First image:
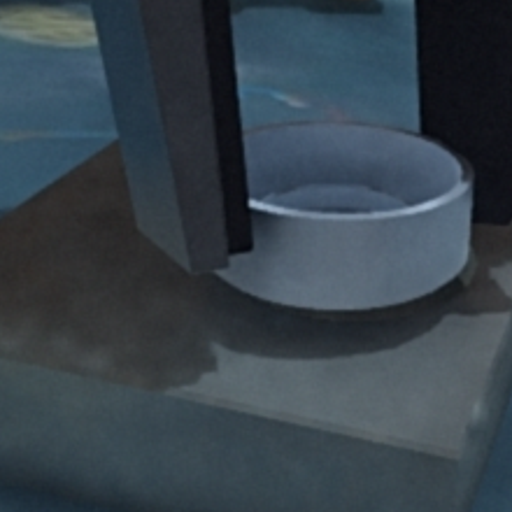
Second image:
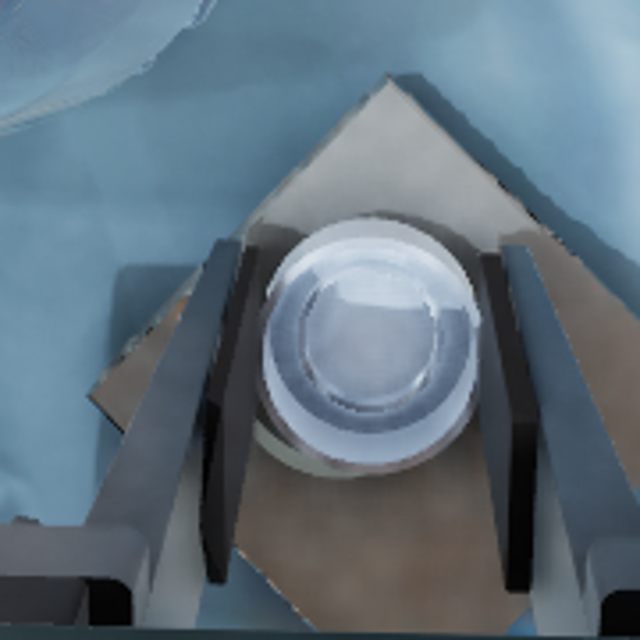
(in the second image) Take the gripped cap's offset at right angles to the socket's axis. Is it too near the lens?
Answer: Yes
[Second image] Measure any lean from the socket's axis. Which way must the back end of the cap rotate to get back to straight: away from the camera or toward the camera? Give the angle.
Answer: Toward the camera, 4°
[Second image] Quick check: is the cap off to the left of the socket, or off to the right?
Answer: It's off to the right.
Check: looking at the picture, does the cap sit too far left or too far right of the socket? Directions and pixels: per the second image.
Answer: Too far right
